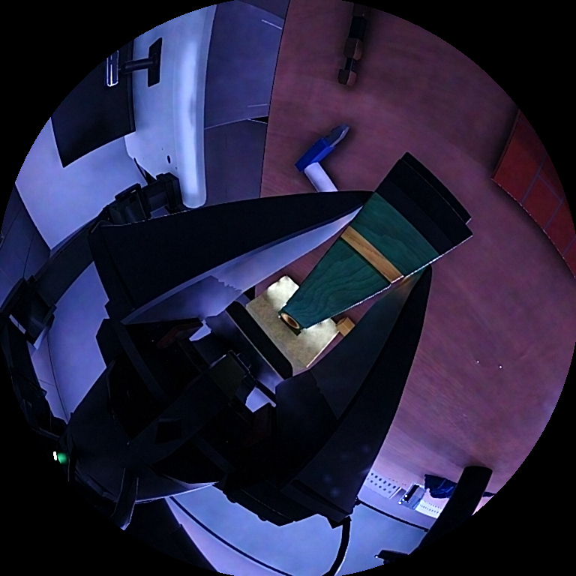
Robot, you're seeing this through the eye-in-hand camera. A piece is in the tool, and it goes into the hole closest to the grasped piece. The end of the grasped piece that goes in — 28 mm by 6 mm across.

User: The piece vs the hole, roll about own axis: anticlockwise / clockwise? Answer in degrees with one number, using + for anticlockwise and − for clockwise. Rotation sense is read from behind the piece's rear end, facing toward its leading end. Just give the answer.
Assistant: 8
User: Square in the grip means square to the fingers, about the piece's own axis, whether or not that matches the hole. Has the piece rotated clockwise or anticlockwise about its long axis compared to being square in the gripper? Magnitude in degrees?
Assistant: anticlockwise, 9°
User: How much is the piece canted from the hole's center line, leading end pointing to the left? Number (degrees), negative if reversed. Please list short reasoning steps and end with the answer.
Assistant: Leading end at x=288, y=321
50 mm back along its center line: x=303, y=309
If it were straight, that would be at x=304, y=299
The difference has a component of 1.0 px to the left
At about 1.19 px/mm, that's 1.0 / 1.19 = 0.8 mm
Its rear end leans asin(0.8 / 50) = 1° that way, so its leading end points to the right
Answer: -1
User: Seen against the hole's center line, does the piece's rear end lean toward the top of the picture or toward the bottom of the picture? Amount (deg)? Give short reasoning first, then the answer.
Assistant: Leading end at x=288, y=321
50 mm back along its center line: x=303, y=309
If it were straight, that would be at x=304, y=299
The difference has a component of 9.7 px toward the bottom of the picture
At about 1.12 px/mm, that's 9.7 / 1.12 = 8.7 mm
Its rear end leans asin(8.7 / 50) = 10° that way, so its leading end points toward the top of the picture
Answer: down, 10°
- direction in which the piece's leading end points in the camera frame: [-0.23, 0.34, 0.91]
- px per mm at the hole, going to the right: 0.9
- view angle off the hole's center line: 25°
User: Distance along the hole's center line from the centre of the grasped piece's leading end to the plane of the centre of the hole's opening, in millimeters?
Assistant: Can't tell exactly at this size: probably 0 to 15 mm. A closer look would help.
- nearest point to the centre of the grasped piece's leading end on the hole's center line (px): x=291, y=322
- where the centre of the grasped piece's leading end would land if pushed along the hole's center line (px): x=287, y=323
